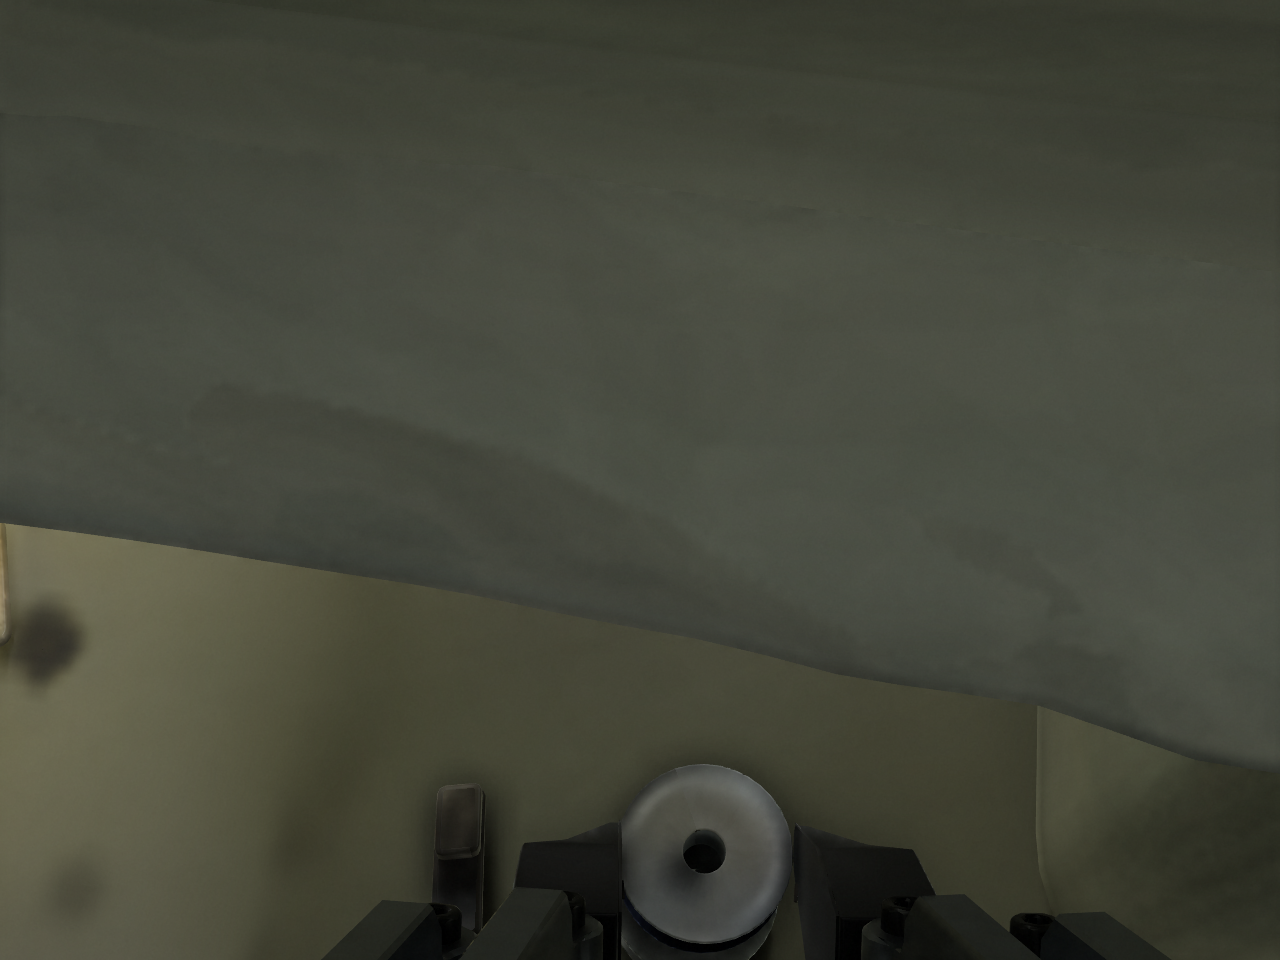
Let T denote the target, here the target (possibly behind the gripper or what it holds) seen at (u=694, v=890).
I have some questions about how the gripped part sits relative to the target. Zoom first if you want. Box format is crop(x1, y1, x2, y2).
crop(580, 610, 930, 960)
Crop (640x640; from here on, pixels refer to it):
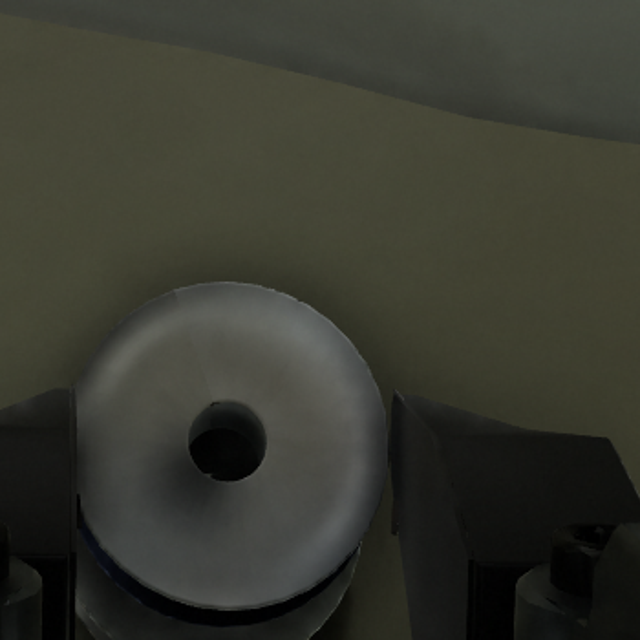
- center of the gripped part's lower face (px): (221, 467)
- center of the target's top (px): (208, 512)
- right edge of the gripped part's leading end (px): (376, 467)
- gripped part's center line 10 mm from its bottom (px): (227, 443)
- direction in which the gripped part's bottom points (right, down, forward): [-0.01, 0.42, 0.91]
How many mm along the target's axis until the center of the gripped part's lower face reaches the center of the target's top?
Can't tell exactly when looking along the axis: roughly 0 to 9 mm. A look from the side would settle it.
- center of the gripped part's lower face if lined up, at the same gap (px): (210, 508)
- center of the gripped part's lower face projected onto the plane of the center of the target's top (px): (219, 470)
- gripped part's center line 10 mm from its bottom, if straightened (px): (230, 447)
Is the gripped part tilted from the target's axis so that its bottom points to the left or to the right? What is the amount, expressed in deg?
right, 1°
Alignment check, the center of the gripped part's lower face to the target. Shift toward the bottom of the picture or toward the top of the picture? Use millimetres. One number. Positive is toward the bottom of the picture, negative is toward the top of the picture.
3.3
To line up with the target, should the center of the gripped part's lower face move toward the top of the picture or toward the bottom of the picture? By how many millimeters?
down, 3.3 mm
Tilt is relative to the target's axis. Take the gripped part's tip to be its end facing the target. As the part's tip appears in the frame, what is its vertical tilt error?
Tip tilted down
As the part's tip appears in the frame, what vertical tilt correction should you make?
Tip tilted up
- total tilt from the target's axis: 2°
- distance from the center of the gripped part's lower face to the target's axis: 3.5 mm
